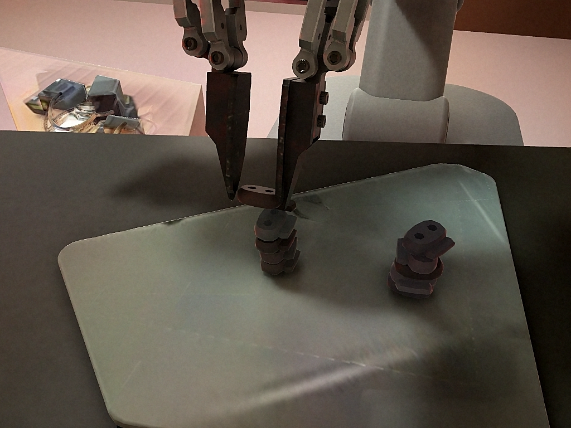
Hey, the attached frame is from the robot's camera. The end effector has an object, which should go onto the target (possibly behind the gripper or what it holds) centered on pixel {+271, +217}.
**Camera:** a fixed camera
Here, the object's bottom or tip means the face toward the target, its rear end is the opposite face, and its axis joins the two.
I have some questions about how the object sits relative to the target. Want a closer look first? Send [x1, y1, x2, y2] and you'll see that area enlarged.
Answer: [210, 170, 310, 270]
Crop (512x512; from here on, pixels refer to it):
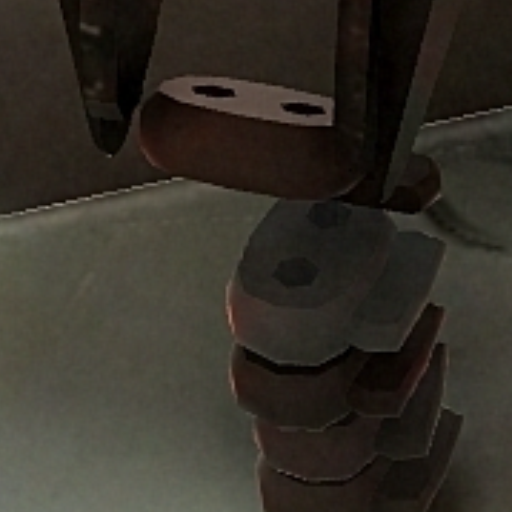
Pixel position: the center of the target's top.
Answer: (312, 242)
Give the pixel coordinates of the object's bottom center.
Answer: (250, 173)
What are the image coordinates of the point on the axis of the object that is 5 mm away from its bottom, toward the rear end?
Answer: (256, 122)
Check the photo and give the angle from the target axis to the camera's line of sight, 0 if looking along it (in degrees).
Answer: 50°
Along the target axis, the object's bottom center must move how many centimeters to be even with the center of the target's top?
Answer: 0.6 cm
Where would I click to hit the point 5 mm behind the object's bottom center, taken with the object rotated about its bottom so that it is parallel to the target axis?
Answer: (248, 131)
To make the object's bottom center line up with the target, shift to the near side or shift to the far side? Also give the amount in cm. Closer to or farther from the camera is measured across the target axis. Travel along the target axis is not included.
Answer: near side, 0.4 cm
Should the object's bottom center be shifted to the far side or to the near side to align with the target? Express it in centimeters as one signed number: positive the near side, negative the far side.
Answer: 0.4
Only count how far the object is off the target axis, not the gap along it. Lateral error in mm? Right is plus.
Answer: -6 mm
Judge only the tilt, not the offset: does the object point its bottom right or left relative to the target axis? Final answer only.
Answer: left
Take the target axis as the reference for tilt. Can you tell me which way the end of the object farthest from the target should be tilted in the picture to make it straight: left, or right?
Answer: Left
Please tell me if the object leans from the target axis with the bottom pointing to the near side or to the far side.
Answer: near side
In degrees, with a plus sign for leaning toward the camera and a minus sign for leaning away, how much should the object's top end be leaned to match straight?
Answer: +22°
